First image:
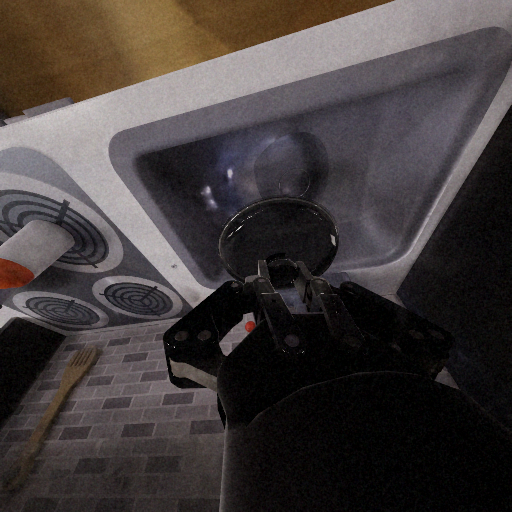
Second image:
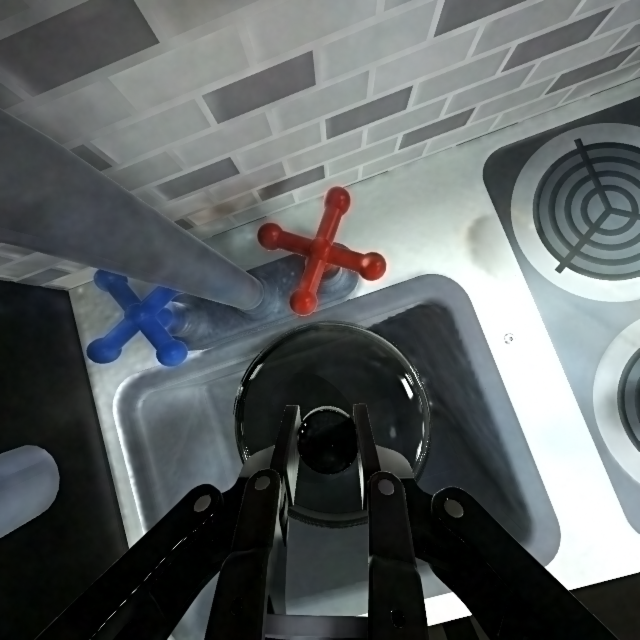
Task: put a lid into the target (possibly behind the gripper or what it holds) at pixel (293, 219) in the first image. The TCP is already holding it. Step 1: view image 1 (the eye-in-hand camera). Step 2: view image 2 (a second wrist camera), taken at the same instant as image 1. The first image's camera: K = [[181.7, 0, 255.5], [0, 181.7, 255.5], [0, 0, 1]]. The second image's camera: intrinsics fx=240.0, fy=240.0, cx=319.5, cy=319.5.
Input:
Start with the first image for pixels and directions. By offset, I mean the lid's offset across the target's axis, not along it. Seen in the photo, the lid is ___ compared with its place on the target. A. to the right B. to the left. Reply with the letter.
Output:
B

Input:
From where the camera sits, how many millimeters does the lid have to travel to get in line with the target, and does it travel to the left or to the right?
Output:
21.5 mm, to the right

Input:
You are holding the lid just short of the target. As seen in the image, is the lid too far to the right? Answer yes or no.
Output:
No

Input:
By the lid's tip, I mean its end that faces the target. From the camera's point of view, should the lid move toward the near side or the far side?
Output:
Toward the near side.

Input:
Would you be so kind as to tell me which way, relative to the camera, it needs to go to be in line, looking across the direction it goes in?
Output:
Toward the camera
